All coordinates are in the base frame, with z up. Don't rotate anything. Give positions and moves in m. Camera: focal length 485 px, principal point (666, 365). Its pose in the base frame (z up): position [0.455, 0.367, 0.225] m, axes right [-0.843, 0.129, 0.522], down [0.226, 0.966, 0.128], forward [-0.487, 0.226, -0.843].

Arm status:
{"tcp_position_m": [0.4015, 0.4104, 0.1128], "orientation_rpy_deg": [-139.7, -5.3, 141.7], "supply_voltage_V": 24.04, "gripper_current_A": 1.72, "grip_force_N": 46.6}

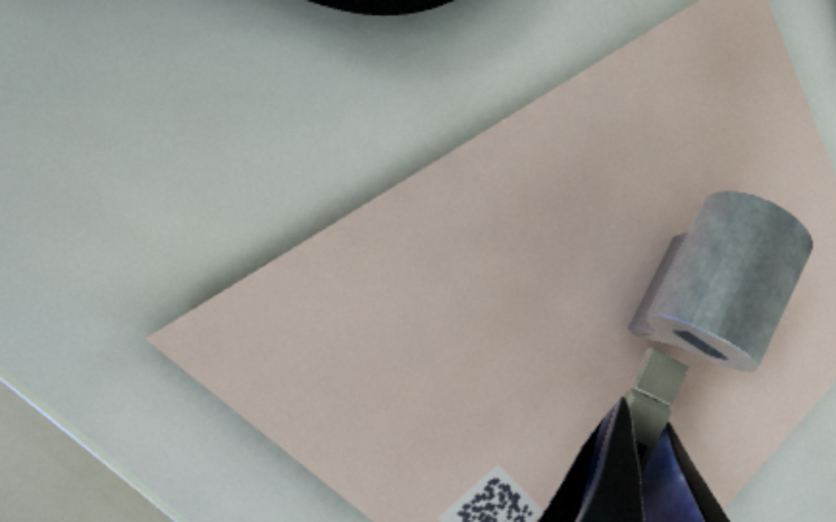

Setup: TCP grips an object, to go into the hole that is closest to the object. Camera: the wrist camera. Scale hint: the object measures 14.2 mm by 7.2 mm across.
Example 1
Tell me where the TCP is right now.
[0.4015, 0.4104, 0.1128]
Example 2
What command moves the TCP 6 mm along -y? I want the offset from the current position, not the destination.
[0.0000, -0.0060, 0.0000]
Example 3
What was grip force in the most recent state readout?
46.6 N
